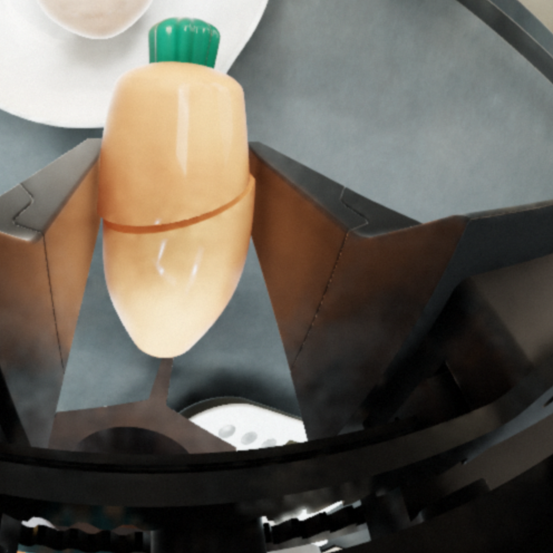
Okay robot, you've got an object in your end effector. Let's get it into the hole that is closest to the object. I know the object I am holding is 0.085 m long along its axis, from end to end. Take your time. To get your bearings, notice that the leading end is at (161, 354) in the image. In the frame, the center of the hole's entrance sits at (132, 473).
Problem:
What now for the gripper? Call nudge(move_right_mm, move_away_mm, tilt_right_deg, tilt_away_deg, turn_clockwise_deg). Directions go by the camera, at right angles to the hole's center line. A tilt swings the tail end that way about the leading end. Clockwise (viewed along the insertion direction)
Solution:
nudge(-2.1, -17.2, 2, -12, 0)
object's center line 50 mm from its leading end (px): (179, 165)
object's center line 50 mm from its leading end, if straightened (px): (186, 176)
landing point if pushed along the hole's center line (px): (148, 430)
